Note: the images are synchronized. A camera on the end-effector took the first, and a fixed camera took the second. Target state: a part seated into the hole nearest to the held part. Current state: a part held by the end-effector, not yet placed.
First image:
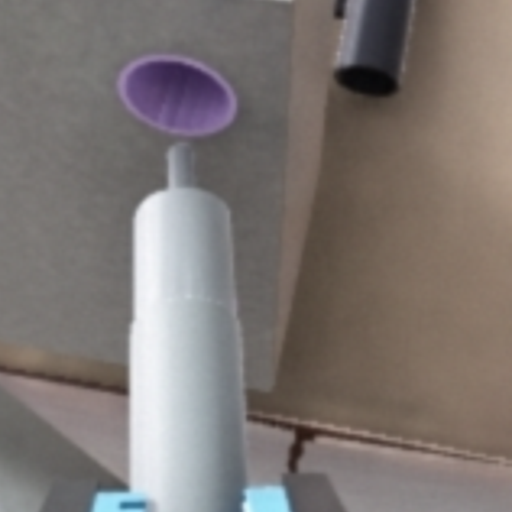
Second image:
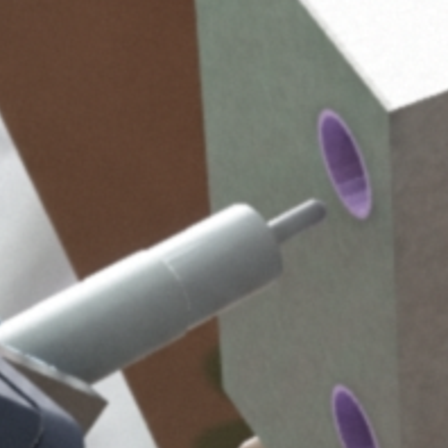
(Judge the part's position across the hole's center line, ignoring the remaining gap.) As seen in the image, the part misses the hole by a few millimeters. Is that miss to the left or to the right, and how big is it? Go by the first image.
To the right, 2 mm
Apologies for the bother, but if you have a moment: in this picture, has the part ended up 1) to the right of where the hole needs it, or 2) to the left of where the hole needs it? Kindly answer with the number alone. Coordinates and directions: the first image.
1
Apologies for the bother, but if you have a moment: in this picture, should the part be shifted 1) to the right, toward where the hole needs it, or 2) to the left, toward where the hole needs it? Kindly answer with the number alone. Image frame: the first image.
2
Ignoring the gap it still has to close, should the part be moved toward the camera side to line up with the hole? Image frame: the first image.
Yes
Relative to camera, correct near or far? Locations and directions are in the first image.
Near
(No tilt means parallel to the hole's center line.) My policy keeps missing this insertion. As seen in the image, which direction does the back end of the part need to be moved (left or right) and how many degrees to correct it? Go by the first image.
Left, 13.0 degrees
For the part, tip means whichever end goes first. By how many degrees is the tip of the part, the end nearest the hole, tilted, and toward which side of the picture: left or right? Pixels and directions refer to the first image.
13.0° to the left
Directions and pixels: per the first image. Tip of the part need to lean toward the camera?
Yes
